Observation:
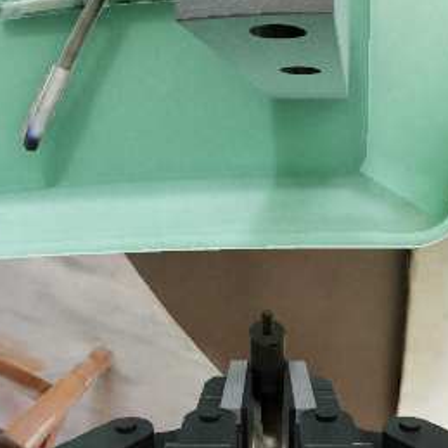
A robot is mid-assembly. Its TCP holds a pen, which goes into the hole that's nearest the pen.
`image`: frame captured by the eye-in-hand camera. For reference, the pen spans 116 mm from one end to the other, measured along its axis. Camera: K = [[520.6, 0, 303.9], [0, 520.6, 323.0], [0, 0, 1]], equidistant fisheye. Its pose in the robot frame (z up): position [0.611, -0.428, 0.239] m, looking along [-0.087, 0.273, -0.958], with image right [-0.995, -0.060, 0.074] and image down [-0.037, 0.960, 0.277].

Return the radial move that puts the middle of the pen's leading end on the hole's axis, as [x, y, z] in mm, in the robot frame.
[-1.7, -0.1, 4.4]

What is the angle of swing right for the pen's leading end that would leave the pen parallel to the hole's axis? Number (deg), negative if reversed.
0

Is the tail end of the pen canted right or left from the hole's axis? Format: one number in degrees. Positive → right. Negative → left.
0

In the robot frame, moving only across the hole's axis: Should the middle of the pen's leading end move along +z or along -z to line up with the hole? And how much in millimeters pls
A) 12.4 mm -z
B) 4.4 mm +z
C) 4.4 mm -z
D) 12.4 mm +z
B

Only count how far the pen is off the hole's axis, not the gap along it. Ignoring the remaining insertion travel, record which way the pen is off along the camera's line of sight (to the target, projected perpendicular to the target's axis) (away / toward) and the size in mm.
Away, 4.4 mm

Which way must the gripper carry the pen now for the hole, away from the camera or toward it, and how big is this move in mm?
Toward the camera, 4.4 mm.

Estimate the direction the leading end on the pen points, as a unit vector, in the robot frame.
[0.04, -0.89, 0.45]

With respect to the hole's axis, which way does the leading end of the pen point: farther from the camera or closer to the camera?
Closer

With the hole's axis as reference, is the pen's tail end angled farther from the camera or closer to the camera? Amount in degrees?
27° farther
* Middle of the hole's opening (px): (278, 31)
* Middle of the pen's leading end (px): (267, 310)
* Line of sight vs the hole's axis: 74°
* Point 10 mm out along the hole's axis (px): (277, 72)
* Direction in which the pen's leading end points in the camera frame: [0.05, -0.73, -0.68]
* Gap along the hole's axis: 68.3 mm
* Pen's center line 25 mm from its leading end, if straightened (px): (267, 401)
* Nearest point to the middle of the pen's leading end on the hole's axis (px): (274, 315)
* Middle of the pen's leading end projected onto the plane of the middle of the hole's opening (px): (270, 36)
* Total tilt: 27°
